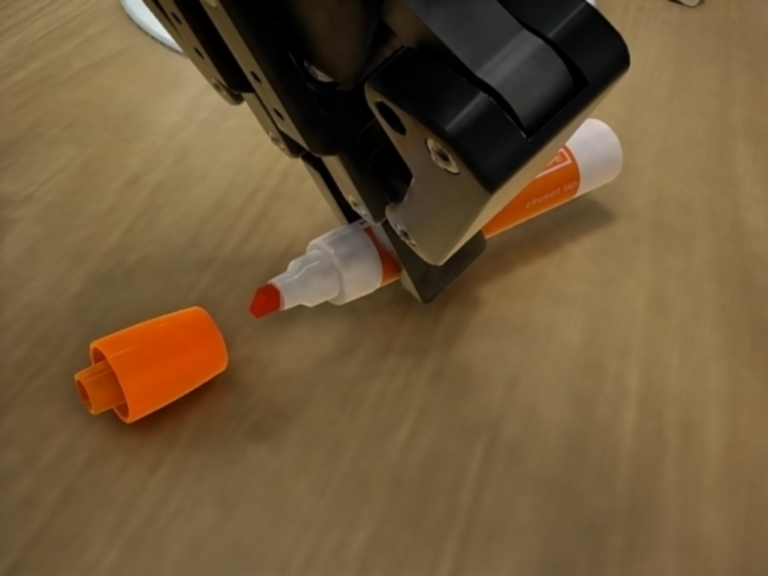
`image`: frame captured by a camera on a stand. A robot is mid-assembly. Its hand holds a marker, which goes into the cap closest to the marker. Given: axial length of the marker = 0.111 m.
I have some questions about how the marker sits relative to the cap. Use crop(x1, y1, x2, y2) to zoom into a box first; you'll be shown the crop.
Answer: crop(180, 210, 430, 460)
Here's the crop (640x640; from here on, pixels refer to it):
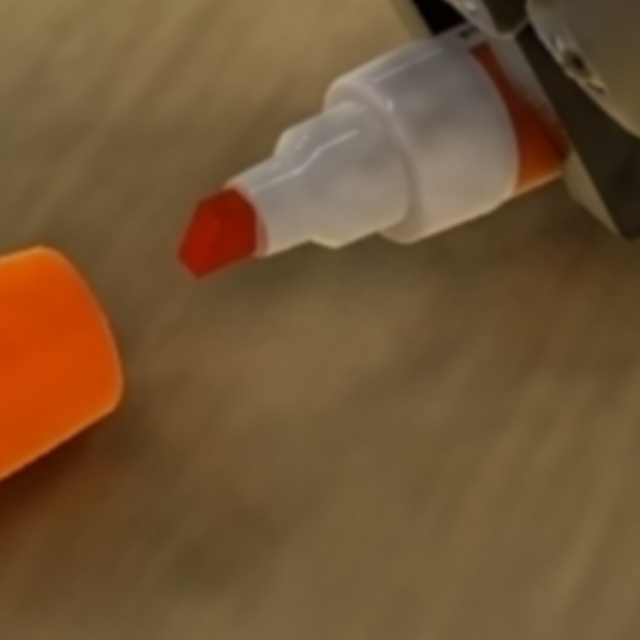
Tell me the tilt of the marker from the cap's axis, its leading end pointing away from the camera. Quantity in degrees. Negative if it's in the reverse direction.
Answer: 0.7
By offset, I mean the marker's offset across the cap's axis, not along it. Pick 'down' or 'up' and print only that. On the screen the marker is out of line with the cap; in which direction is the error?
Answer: up
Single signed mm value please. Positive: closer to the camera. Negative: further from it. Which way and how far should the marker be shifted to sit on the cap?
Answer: -2.4
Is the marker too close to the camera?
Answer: Yes.
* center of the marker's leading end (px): (186, 254)
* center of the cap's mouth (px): (76, 327)
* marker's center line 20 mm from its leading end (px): (378, 167)
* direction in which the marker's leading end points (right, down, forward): [-0.79, 0.38, -0.48]
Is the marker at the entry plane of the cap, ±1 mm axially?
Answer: no
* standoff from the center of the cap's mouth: 10.6 mm
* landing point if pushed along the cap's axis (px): (76, 303)
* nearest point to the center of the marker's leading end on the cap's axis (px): (185, 278)
